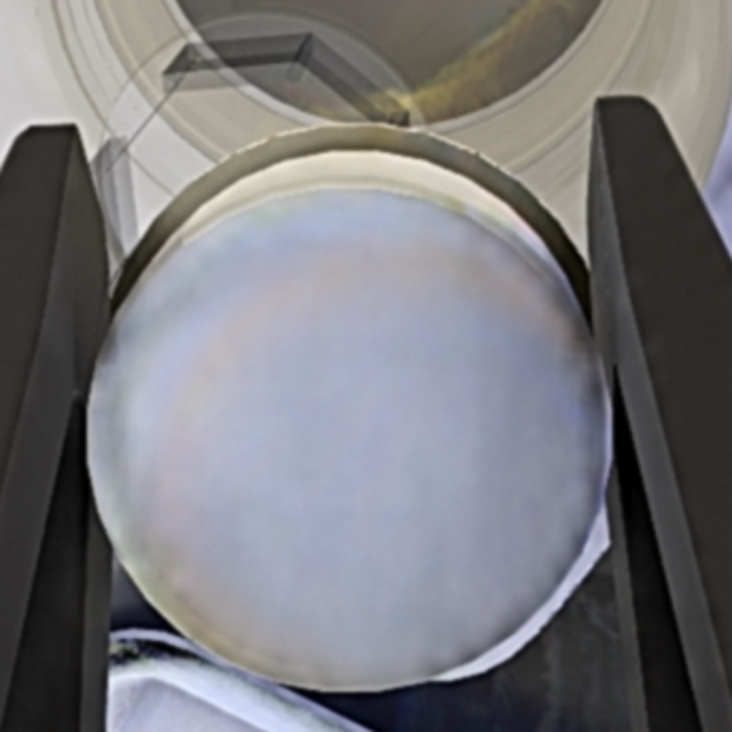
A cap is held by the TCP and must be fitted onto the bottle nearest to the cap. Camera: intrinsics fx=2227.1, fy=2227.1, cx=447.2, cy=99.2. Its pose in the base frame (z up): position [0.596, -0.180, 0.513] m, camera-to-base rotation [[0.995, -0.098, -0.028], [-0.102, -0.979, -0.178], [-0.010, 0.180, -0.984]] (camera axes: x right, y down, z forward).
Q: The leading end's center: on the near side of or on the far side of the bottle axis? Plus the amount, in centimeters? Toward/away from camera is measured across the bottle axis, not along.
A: 0.2 cm to the far side
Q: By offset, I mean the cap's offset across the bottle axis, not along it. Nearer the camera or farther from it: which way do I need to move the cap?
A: Nearer the camera.
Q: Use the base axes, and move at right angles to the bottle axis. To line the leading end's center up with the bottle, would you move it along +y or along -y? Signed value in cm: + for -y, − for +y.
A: -0.5
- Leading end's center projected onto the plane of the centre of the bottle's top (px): (371, 289)
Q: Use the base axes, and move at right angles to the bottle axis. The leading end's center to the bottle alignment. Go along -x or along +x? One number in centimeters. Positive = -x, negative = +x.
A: 0.9
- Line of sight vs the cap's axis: 11 deg
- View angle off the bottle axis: 15 deg
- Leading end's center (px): (356, 377)
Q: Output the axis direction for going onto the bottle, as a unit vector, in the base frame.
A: [0.00, 0.00, -1.00]
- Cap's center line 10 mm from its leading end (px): (352, 411)
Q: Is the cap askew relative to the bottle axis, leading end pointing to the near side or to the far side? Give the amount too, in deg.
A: 6 deg to the far side
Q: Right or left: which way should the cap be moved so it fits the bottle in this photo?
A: left
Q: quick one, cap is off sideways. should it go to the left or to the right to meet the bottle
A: to the left
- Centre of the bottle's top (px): (247, 229)
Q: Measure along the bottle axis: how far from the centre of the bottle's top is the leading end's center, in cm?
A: Can't tell exactly from nearly end-on: roughly 0.9 to 2.6 cm. A side view would help.
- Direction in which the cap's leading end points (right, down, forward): [-0.02, -0.07, 1.00]
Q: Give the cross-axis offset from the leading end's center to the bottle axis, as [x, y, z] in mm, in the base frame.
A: [-8.5, 5.4, 0.0]
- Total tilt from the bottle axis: 6 deg
